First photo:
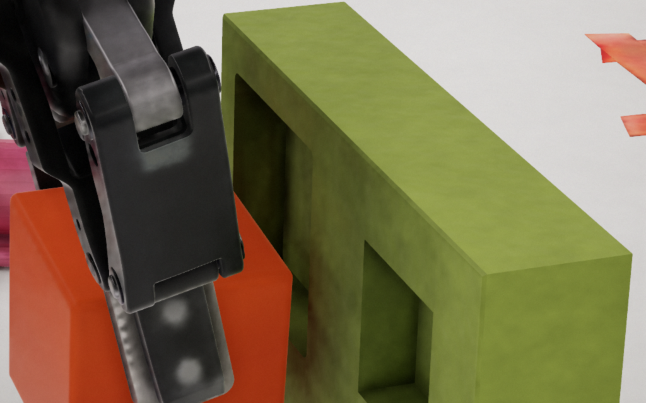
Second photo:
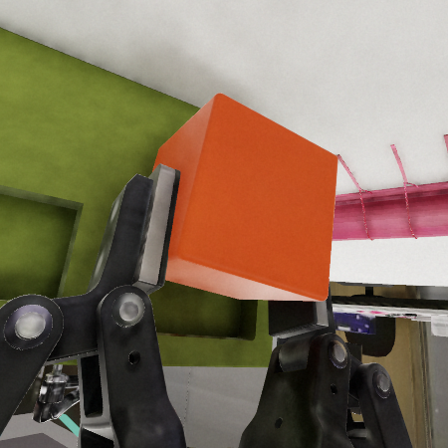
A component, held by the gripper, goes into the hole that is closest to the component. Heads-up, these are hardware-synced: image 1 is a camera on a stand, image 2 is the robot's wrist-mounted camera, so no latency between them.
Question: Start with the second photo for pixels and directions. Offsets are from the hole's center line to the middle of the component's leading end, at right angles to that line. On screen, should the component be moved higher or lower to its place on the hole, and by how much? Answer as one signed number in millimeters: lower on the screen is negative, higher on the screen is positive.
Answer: -20.9 mm
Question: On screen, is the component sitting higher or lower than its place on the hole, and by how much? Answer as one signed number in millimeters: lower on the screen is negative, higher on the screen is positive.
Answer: +20.9 mm
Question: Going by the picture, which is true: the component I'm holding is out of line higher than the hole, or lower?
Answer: higher
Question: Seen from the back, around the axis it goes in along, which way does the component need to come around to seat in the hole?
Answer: Counterclockwise
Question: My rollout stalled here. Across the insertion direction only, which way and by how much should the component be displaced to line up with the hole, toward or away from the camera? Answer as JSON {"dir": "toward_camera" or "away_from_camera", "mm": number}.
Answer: {"dir": "away_from_camera", "mm": 5.7}
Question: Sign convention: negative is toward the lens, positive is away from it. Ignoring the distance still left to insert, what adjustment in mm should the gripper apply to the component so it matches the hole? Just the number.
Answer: 5.7
